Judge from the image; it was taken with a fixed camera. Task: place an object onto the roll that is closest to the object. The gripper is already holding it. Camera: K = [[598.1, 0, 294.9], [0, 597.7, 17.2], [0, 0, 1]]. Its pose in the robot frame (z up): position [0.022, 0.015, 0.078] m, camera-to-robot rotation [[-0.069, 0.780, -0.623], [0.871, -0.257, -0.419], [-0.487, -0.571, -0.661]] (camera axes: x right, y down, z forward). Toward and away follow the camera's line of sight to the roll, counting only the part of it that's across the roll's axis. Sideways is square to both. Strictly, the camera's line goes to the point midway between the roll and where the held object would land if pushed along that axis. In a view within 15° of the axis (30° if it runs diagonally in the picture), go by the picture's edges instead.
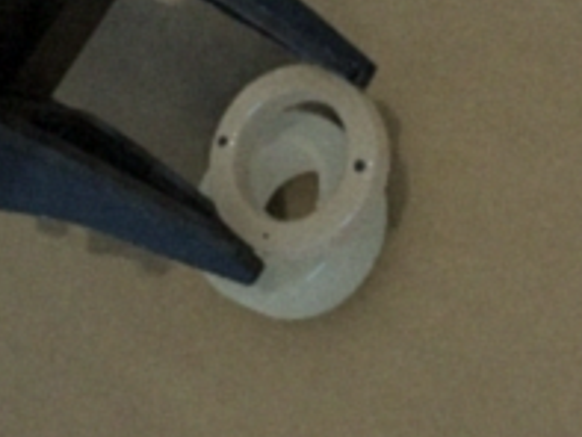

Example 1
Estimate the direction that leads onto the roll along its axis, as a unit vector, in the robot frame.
[0.00, 0.00, -1.00]

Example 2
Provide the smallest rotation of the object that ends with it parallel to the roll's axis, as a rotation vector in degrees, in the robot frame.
[2, -12, 0]

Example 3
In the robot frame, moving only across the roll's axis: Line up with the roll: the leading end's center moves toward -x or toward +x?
+x

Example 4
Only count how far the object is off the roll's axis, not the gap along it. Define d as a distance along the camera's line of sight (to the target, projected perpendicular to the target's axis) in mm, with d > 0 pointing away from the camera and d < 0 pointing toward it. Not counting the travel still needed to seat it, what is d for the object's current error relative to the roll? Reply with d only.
-6.7

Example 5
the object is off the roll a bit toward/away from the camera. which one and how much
toward, 6.7 mm

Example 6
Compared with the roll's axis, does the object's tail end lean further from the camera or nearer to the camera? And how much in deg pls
Nearer, 9°
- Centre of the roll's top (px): [267, 195]
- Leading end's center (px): [304, 161]
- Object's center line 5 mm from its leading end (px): [293, 156]
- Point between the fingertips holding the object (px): [310, 168]
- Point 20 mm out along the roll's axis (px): [216, 158]
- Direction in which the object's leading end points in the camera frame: [0.46, 0.41, 0.79]
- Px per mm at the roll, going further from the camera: 3.5
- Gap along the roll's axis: 5.2 mm
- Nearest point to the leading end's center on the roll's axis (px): [255, 186]
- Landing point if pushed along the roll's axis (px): [315, 171]
